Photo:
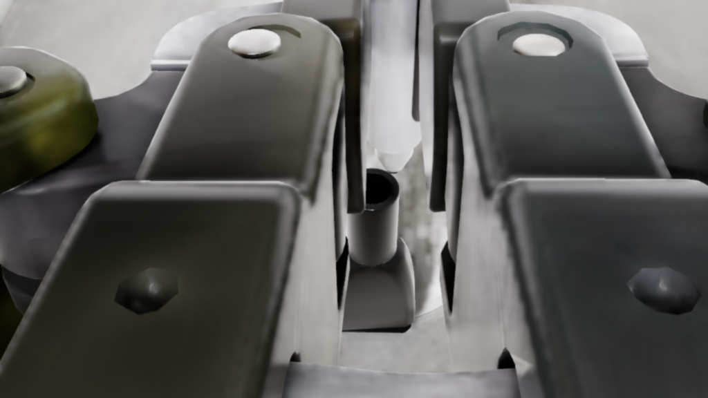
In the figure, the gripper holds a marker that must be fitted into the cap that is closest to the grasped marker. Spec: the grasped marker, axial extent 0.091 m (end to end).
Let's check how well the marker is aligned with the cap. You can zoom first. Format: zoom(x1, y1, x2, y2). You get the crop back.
zoom(300, 30, 520, 250)
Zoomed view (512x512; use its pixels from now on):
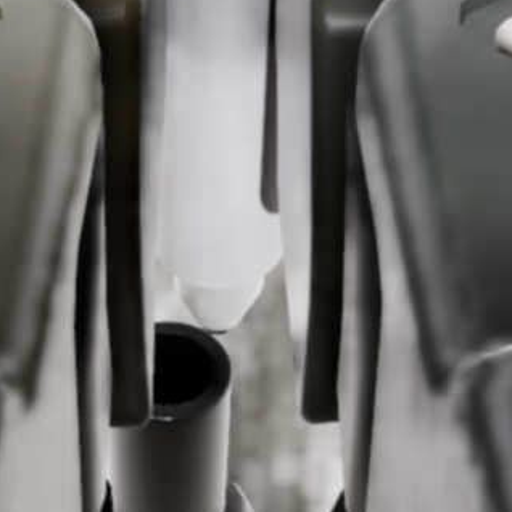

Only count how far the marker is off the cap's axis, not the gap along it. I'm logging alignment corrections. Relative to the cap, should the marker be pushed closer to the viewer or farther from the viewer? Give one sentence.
It should be pushed closer to the viewer.

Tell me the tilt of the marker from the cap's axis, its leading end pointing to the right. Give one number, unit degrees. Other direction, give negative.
1

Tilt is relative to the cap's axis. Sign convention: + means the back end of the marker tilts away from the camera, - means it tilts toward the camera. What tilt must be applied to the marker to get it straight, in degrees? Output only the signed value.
+12

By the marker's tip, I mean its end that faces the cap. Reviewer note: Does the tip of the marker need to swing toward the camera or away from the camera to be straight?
The tip needs to swing 12° toward the camera.

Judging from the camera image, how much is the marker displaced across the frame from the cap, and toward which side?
3.9 mm toward the right

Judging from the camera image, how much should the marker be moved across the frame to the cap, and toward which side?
3.9 mm toward the left
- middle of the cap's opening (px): (167, 368)
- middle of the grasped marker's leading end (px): (217, 332)
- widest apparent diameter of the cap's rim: 95 px
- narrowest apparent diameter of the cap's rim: 73 px
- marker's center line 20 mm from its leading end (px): (220, 199)
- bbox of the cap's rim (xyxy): [120, 332, 214, 405]
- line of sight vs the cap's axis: 39 degrees
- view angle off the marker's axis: 28 degrees
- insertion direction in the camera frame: [0.01, 0.62, 0.78]
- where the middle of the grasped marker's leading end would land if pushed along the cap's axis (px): (217, 340)
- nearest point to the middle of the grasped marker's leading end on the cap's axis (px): (167, 360)
